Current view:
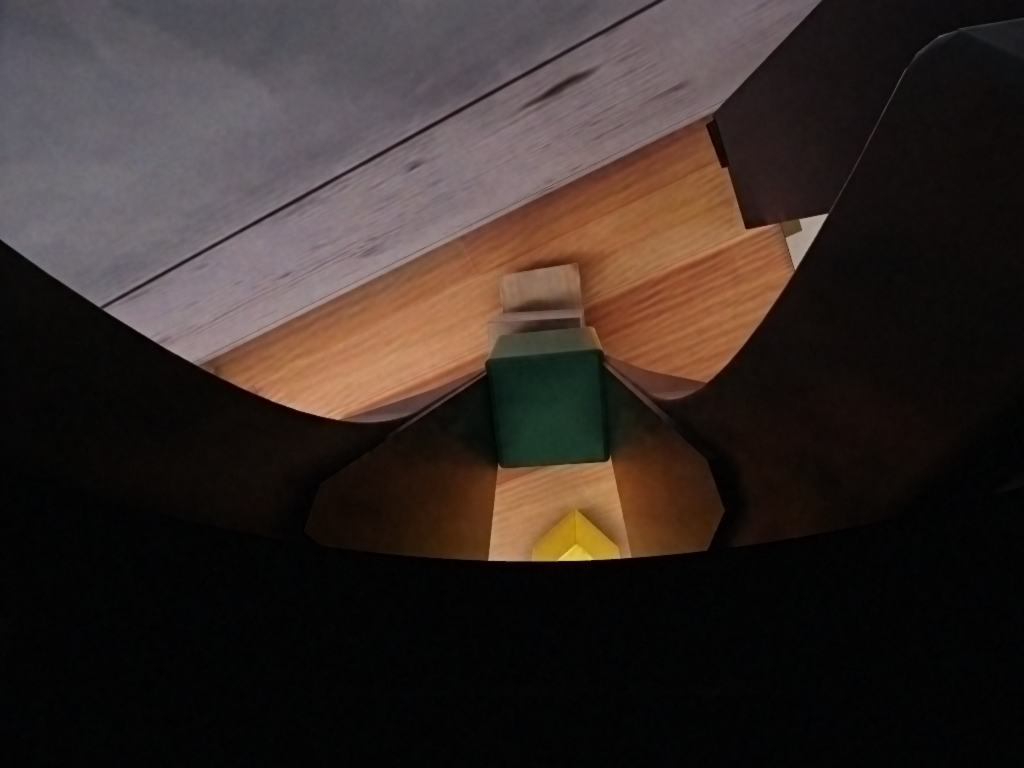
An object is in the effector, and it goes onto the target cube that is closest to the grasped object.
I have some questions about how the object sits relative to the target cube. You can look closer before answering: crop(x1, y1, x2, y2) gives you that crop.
crop(430, 280, 660, 510)
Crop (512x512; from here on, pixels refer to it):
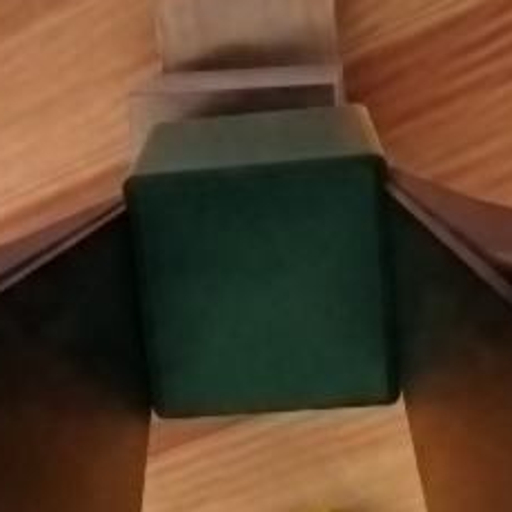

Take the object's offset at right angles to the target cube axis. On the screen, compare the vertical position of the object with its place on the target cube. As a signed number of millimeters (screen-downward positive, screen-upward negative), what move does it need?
-2 mm

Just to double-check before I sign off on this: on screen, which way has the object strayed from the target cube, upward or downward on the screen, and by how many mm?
Downward, 2 mm

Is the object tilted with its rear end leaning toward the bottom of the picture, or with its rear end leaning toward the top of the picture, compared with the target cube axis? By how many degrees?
Down, 5°

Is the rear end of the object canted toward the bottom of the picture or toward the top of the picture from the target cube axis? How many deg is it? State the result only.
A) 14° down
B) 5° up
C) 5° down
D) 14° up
C

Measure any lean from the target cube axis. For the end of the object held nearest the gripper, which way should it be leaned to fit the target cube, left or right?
left

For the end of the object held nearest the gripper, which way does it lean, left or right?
right

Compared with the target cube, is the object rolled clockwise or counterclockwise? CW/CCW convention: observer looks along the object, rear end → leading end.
Counterclockwise

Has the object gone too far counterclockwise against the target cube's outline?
Yes

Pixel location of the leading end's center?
[266, 218]

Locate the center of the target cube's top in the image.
[234, 196]

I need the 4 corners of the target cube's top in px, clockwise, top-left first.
[124, 93], [335, 82], [342, 297], [140, 303]

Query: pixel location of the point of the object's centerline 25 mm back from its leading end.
[264, 287]

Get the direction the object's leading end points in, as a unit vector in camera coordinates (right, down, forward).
[0.08, -0.32, 0.94]

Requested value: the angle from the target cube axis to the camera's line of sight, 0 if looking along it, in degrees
13°

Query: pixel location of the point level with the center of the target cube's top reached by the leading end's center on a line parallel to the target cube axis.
[268, 211]

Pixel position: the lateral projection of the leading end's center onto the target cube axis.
[232, 202]
